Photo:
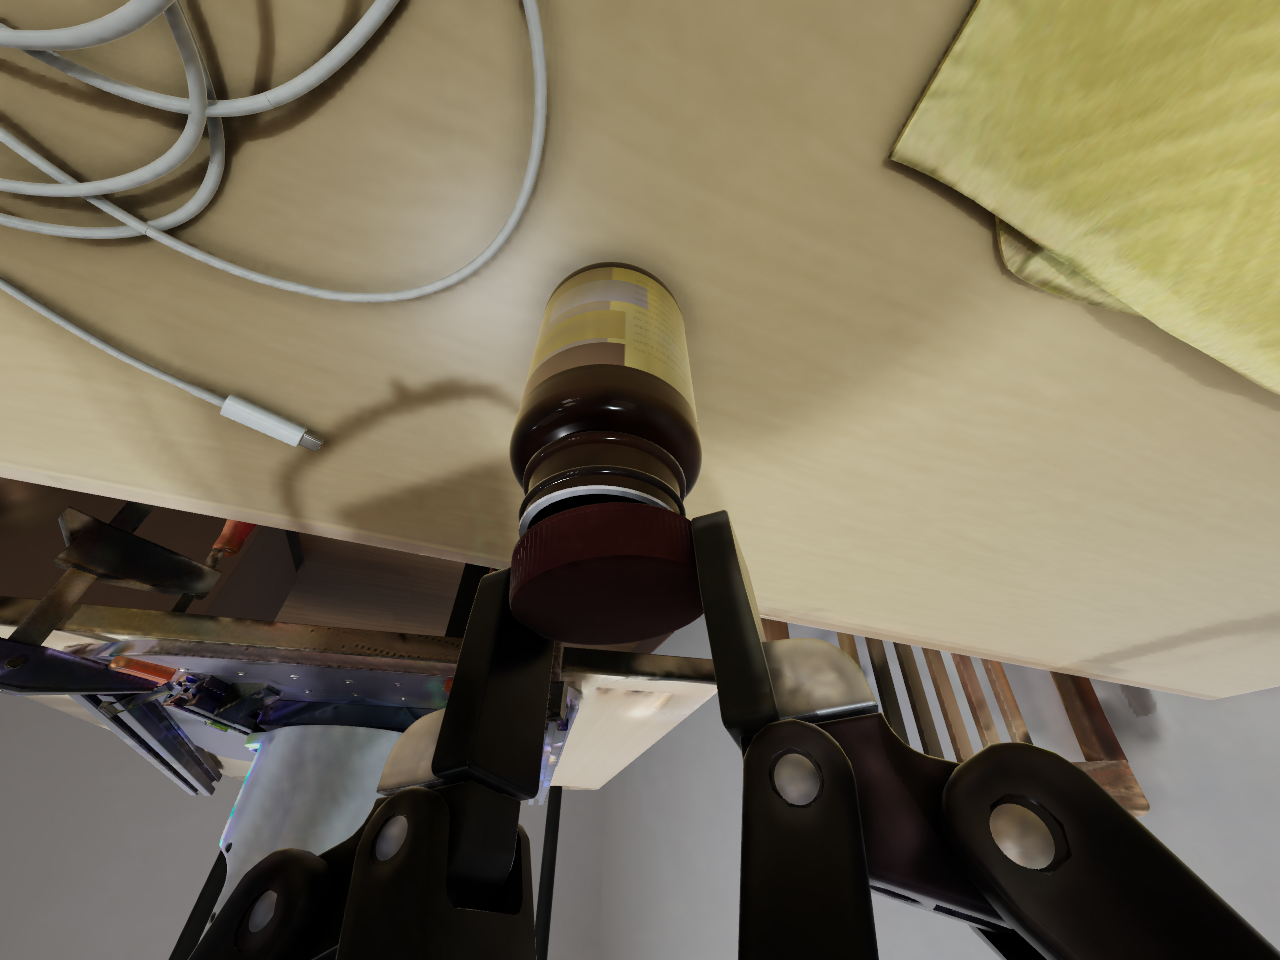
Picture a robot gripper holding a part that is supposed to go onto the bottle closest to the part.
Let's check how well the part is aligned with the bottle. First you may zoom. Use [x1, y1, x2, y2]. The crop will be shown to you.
[460, 360, 790, 690]
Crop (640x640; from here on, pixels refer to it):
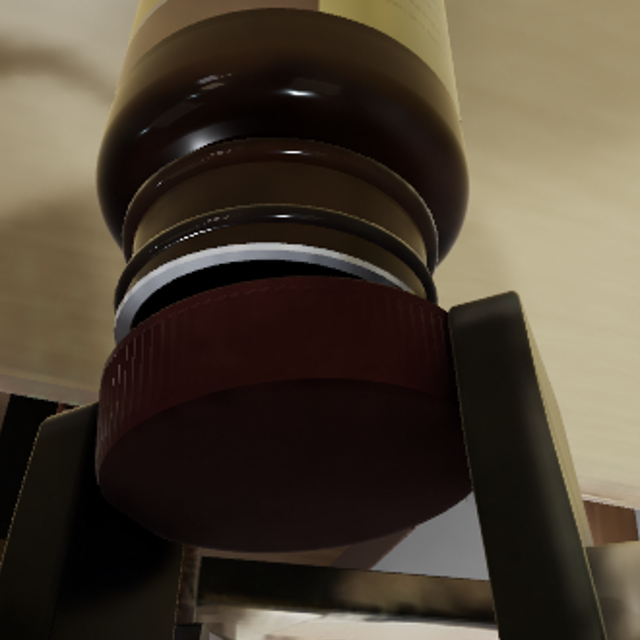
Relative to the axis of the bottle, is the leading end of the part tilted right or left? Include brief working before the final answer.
Leading end at (294, 389)
10 mm back along its center line: (299, 475)
If it were straight, that would be at (291, 474)
The difference has a component of 8.1 px right
At about 9.76 px/mm, that's 8.1 / 9.76 = 0.8 mm
Its rear end leans asin(0.8 / 10) = 5° that way, so its leading end points left
=> left
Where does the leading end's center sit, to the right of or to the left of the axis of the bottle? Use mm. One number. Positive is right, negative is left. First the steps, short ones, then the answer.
Leading end at (294, 389), bottle at (276, 351)
Gap along the axis ≈ 3.1 mm
Pushed straight on, it lands at (295, 365)
Its miss has a component of 19.6 px right
Scale that way ≈ 9.01 px/mm
Offset = 19.6 / 9.01 = 2.2 mm
=> 2.2
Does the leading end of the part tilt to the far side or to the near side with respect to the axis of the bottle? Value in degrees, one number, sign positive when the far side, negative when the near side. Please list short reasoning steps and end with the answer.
If it were straight, the part would be seen about 59° from end-on
It's seen about 60° from end-on
Its rear end leans 60 - 59 = 1° to the far side, so its leading end points to the near side
=> -1
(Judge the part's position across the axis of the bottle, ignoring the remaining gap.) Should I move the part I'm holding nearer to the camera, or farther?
I should move it nearer.
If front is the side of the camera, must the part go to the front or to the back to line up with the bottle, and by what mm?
To the front, 2.8 mm.
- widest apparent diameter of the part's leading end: 378 px
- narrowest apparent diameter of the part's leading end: 197 px
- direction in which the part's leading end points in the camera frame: [-0.09, -0.76, 0.65]
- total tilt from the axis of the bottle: 5°
